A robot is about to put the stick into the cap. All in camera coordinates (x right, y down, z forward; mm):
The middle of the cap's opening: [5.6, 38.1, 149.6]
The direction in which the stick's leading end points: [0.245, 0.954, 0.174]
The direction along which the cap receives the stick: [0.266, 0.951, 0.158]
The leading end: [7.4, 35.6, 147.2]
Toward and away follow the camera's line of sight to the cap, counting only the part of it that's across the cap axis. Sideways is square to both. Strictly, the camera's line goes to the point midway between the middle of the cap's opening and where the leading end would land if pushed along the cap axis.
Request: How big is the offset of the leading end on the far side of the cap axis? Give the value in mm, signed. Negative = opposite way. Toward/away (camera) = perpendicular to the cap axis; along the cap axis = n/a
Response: -2.0
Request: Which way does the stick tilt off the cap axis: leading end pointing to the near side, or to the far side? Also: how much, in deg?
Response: 1° to the far side
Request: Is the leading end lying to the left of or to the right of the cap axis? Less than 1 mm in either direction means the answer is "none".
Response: Right
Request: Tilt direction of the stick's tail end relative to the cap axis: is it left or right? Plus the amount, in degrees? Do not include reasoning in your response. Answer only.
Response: 1° right
